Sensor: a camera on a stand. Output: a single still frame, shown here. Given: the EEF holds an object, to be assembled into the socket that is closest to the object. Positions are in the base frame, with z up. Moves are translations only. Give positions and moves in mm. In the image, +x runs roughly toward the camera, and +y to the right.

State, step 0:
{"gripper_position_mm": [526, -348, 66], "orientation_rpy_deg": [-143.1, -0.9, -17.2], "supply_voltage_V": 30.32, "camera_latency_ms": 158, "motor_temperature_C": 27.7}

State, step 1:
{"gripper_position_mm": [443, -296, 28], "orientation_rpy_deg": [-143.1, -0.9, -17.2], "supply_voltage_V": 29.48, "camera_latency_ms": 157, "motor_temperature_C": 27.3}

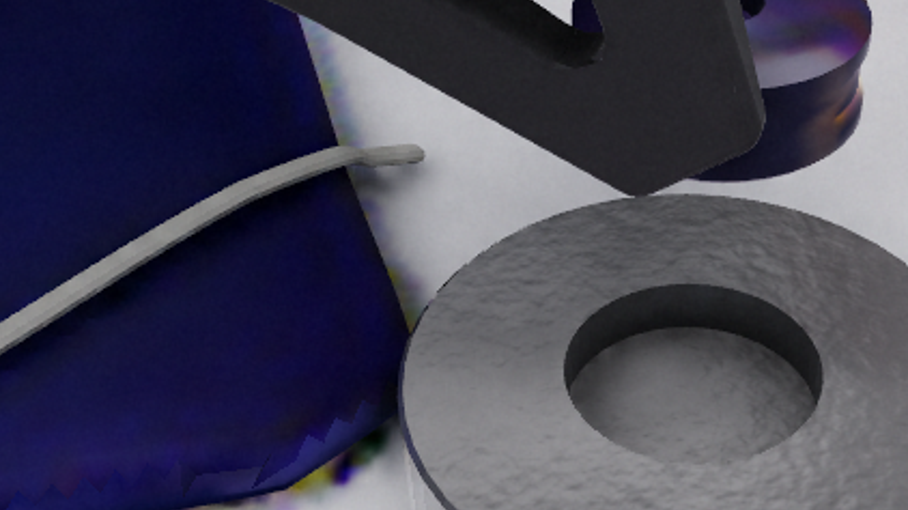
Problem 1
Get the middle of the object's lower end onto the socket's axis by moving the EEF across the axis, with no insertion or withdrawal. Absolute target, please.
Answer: [445, -297, 28]
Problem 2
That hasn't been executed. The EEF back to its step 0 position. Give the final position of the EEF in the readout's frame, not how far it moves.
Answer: [526, -348, 66]
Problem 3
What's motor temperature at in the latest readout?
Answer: 27.3 C
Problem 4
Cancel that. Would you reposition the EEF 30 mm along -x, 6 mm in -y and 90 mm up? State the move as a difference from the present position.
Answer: [-30, -6, 90]
